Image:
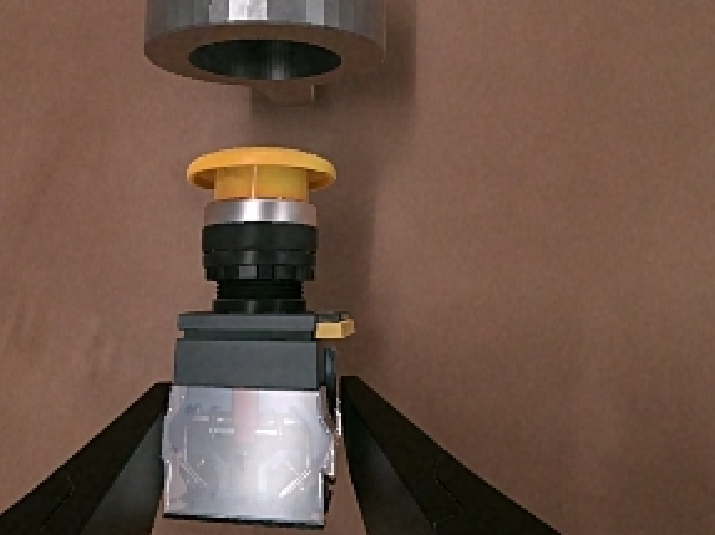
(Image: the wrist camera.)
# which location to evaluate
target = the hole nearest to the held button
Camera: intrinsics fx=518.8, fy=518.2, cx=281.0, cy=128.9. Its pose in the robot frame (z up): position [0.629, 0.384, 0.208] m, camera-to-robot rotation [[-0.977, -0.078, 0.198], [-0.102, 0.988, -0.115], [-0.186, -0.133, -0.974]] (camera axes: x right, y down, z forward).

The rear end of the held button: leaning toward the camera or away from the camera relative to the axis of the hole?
toward

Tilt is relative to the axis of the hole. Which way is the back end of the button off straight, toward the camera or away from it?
Toward the camera, by 10°.

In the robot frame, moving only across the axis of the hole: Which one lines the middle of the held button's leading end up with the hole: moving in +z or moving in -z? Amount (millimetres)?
+z, 0.1 mm

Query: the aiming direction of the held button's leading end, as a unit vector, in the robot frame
[0.14, -0.98, -0.17]

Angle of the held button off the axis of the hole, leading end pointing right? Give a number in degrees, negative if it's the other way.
0

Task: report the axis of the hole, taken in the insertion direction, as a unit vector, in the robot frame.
[0.09, -1.00, 0.00]

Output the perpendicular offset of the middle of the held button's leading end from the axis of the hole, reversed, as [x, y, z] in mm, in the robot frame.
[-0.4, 0.0, 0.1]

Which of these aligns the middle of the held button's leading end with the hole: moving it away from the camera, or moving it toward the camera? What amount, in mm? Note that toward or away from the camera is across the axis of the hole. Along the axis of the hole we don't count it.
Unclear from this view: probably between 4.0 mm toward and 7.0 mm away. I'd look again from closer, or from another side.

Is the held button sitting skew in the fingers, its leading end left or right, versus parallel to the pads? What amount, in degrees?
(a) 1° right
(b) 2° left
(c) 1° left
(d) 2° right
d

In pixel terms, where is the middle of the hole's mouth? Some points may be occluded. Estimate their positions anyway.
[265, 62]

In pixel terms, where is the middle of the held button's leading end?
[261, 159]

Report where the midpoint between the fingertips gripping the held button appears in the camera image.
[265, 390]

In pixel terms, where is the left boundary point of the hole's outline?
[188, 60]

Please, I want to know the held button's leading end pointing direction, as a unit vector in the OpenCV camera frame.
[0.00, -0.95, 0.31]

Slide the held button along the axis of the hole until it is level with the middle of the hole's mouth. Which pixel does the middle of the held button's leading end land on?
[263, 62]

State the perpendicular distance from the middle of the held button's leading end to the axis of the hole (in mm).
0.4 mm
